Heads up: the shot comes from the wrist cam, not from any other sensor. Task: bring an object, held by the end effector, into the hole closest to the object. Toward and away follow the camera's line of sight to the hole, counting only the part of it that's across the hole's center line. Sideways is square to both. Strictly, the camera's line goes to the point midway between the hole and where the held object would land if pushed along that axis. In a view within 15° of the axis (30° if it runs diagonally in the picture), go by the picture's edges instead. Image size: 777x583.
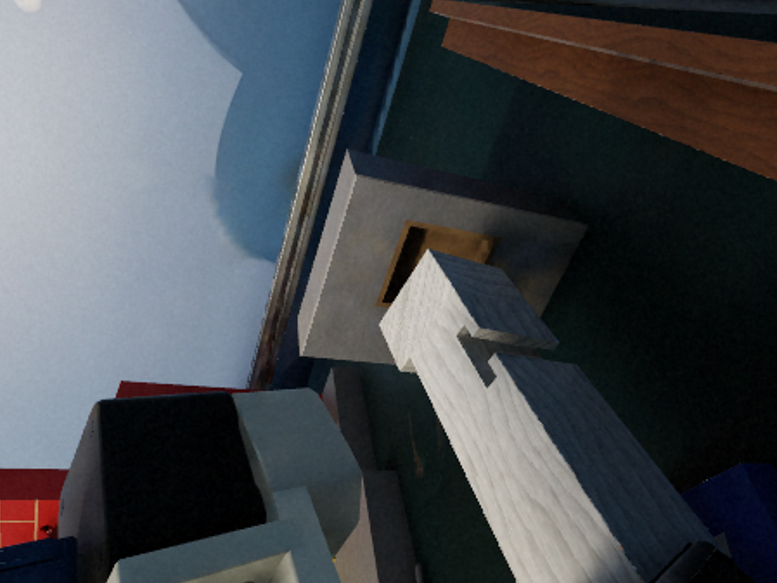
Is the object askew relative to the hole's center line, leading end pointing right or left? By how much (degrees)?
left, 5°
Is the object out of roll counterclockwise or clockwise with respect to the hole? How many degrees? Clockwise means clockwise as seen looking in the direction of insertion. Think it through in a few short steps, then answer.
Across its leading end, its midline runs from (417, 330) to (466, 258)
Matched to the hole, that would run from (424, 331) to (459, 257)
So it's rolled about 11° clockwise
Answer: clockwise, 11°
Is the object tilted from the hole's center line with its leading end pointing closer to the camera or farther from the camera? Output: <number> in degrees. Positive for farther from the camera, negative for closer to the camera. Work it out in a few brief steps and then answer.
If it were straight, the object would be seen about 41° from end-on
It's seen about 50° from end-on
Its back end leans 50 - 41 = 9° farther from the camera, so its leading end points closer to the camera
Answer: -9
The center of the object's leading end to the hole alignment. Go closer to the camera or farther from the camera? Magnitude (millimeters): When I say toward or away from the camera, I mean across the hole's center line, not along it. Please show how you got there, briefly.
Leading end at (441, 295), hole at (438, 272)
Gap along the axis ≈ 25.1 mm
Pushed straight in, it lands at (426, 263)
Its miss has a component of 12.3 px closer to the camera
Scale that way ≈ 1.66 px/mm
Offset = 12.3 / 1.66 = 7.4 mm
Answer: farther, 7.4 mm
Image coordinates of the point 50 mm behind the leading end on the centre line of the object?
(497, 388)
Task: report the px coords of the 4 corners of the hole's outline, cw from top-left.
(410, 225), (494, 241), (462, 313), (382, 302)
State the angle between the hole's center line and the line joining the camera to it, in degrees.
38°
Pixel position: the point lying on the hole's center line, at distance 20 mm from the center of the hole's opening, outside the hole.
(450, 297)
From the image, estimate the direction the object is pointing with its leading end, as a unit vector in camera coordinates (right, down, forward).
[-0.35, -0.54, 0.77]
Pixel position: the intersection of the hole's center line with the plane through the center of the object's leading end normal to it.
(453, 304)
